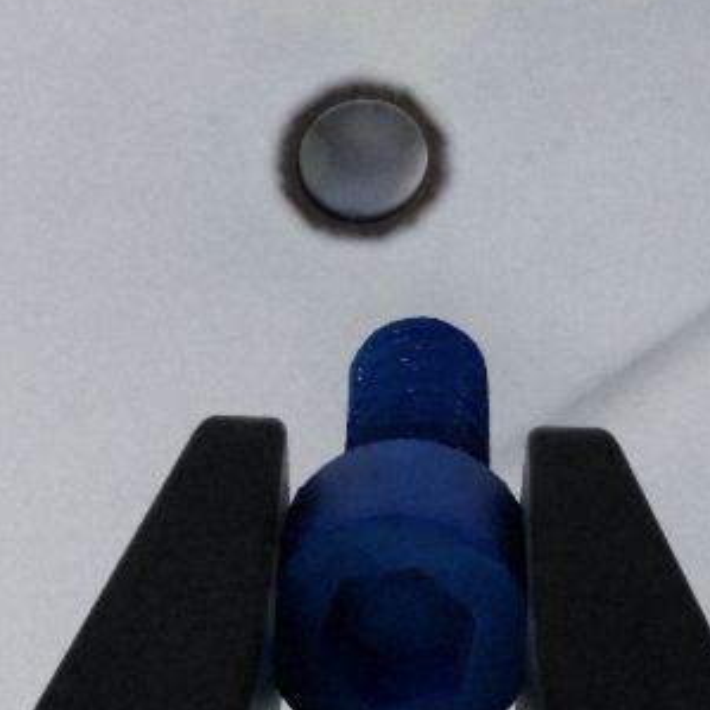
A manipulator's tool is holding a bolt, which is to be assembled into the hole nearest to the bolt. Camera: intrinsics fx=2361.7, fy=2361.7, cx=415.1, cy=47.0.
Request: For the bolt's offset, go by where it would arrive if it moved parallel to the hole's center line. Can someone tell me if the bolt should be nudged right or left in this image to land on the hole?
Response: It should be nudged left.
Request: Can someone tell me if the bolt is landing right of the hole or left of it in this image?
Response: It's landing right of it.
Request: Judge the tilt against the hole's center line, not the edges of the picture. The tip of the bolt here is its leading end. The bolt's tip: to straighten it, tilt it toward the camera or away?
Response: Toward, by 5°.
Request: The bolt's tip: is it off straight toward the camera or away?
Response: Away, by 5°.
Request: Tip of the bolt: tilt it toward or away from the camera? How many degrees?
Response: Toward, 5°
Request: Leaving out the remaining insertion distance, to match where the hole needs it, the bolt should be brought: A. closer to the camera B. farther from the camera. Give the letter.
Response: B
